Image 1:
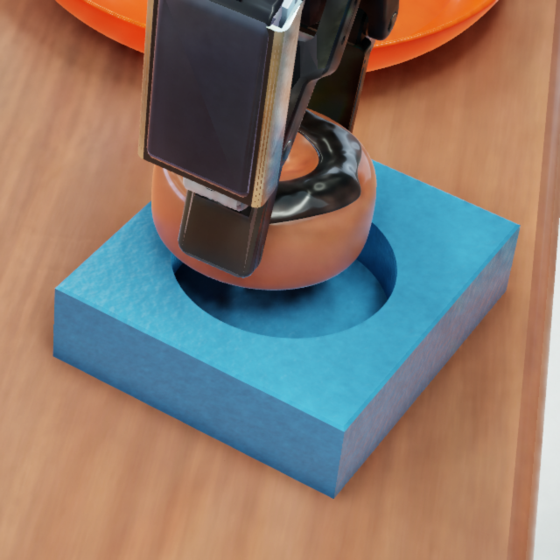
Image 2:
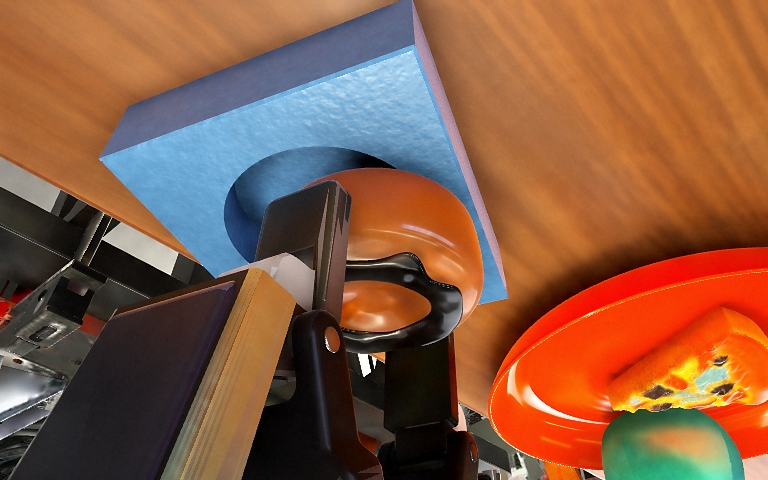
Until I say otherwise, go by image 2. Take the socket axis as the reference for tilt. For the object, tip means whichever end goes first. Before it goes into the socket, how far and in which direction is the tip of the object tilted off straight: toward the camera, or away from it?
3° toward the camera
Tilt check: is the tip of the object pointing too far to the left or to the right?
left
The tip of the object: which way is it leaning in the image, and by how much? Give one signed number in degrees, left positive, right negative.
2°
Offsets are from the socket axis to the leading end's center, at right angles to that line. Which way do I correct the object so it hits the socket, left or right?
left
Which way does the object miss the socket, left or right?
right
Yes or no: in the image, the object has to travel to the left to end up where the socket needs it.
Yes
